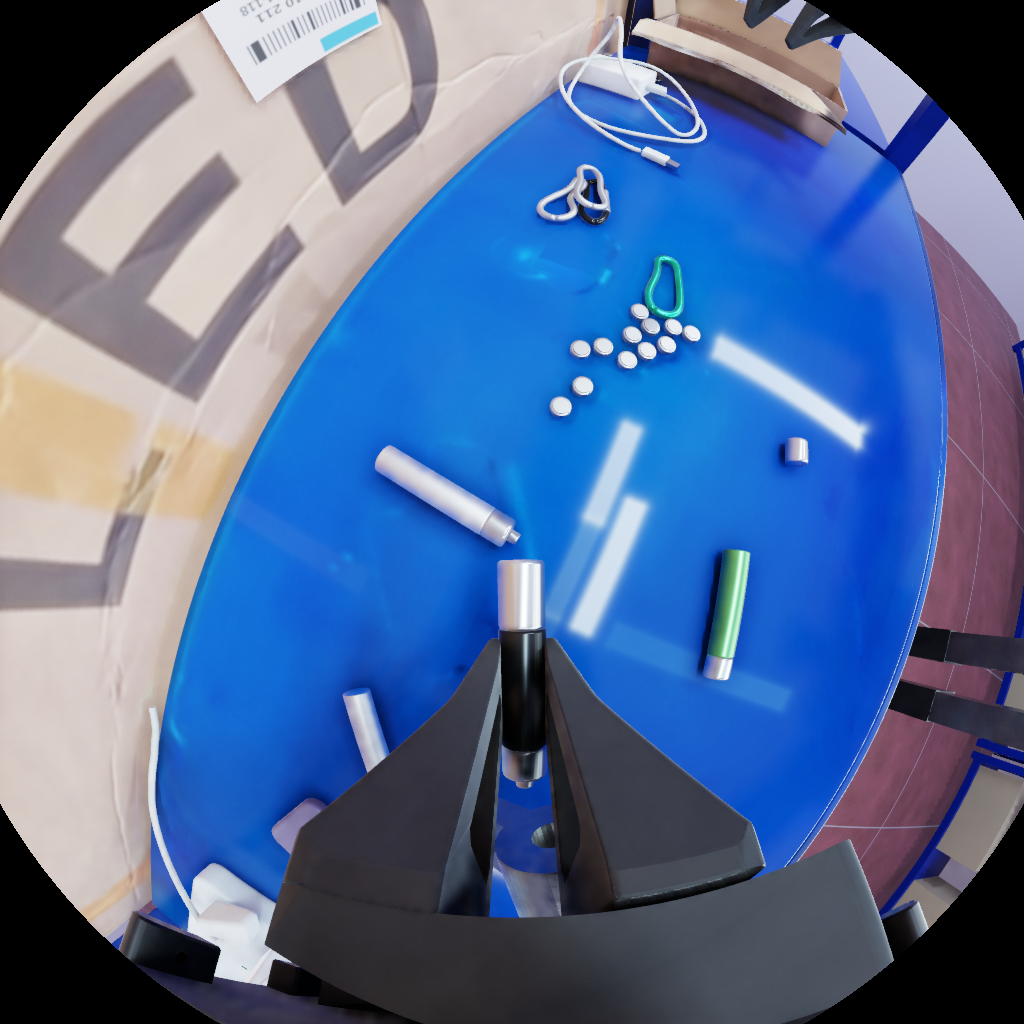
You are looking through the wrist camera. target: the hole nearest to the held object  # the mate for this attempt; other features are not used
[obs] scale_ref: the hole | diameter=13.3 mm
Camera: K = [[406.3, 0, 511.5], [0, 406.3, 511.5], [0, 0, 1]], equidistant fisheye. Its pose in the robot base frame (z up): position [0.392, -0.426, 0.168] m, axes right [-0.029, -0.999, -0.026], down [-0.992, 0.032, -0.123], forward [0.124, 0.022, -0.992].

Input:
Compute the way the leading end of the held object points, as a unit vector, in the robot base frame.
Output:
[-1.00, 0.01, 0.02]

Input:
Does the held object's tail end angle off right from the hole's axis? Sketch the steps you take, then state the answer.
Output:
Leading end at (524,785)
50 mm back along its center line: (522,617)
If it were straight, that would be at (483,622)
The difference has a component of 38.9 px right
At about 3.83 px/mm, that's 38.9 / 3.83 = 10.2 mm
Its tail end leans asin(10.2 / 50) = 12° that way, so its leading end points left
=> yes

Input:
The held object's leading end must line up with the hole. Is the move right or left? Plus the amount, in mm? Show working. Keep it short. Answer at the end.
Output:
Leading end at (524,785), hole at (552,834)
Gap along the axis ≈ 22.1 mm
Pushed straight in, it lands at (540,840)
Its miss has a component of 13.6 px left
Scale that way ≈ 3.31 px/mm
Offset = 13.6 / 3.31 = 4.1 mm
=> right, 4.1 mm

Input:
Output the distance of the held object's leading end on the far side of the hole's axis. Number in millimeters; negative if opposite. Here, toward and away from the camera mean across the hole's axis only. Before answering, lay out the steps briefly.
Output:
Leading end at (524,785), hole at (552,834)
Gap along the axis ≈ 22.1 mm
Pushed straight in, it lands at (540,840)
Its miss has a component of 2.1 px to the near side
Scale that way ≈ 1.86 px/mm
Offset = 2.1 / 1.86 = 1.1 mm
=> -1.1

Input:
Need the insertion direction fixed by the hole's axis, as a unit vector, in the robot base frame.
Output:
[-0.98, -0.19, 0.00]
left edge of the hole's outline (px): (531,840)
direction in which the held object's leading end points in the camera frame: [0.02, 0.99, -0.14]
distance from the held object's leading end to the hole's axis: 4.2 mm
